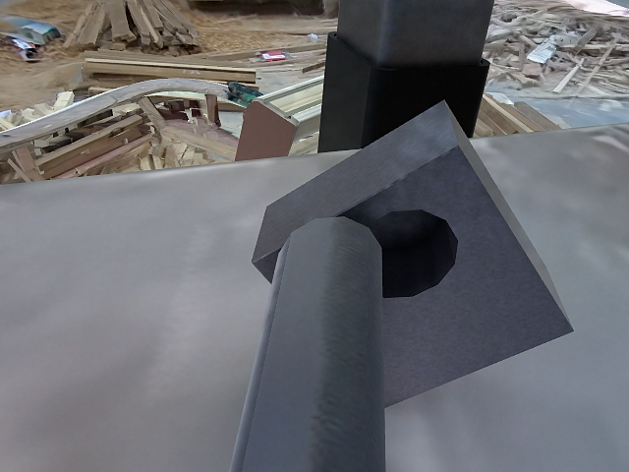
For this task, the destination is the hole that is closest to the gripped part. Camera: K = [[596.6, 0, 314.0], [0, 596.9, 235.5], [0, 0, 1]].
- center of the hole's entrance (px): (402, 256)
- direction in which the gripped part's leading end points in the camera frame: [0.07, -0.51, 0.85]
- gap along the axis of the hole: 7.4 mm
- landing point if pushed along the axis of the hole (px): (330, 249)
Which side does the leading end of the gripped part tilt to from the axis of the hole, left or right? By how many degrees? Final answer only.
0°
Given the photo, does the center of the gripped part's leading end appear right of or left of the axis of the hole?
left
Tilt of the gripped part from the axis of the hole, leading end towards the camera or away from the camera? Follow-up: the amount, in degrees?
away, 2°
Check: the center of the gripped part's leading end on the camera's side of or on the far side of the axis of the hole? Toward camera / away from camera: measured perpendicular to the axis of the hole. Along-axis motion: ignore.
camera's side
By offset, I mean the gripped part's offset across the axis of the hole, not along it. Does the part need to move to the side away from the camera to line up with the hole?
Yes
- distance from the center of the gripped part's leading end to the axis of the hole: 25.6 mm
